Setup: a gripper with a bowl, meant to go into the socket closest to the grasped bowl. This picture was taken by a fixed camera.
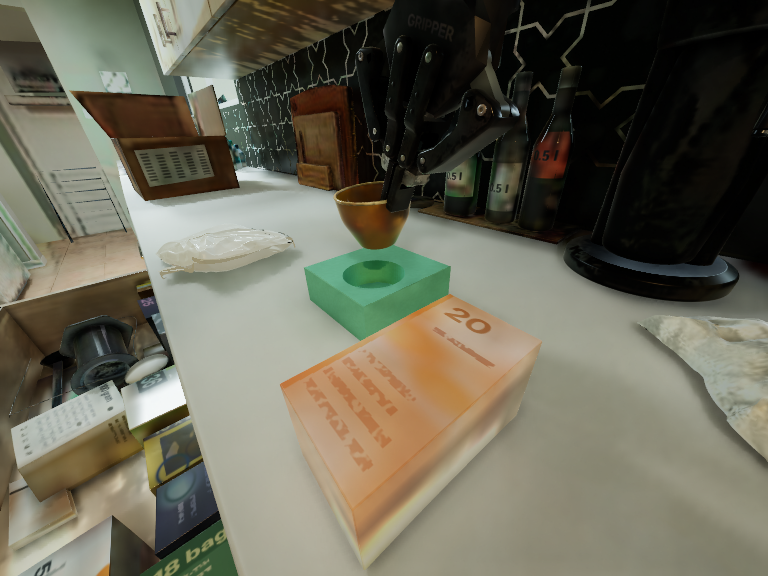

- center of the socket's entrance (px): [373, 273]
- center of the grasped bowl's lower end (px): [378, 242]
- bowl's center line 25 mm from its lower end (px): [375, 218]
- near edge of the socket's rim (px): [374, 288]
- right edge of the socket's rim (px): [405, 271]
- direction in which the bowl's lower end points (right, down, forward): [0.10, 0.84, 0.54]
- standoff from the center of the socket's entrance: 33.5 mm
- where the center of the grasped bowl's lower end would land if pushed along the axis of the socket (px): [379, 272]
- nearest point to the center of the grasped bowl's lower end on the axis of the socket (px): [372, 243]
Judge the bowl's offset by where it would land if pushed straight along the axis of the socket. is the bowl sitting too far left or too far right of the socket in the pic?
too far right
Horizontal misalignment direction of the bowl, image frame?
right
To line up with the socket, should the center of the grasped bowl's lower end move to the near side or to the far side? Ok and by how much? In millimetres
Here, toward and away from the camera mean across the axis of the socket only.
Unclear from this view: somewhere between 7.0 mm to the near side and 4.0 mm to the far side. I'd look again from closer, or from another side.
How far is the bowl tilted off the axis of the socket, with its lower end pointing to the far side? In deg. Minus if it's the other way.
3
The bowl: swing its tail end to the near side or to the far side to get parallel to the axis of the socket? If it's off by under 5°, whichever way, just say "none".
none
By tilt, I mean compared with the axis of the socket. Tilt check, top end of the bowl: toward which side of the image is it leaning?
Left
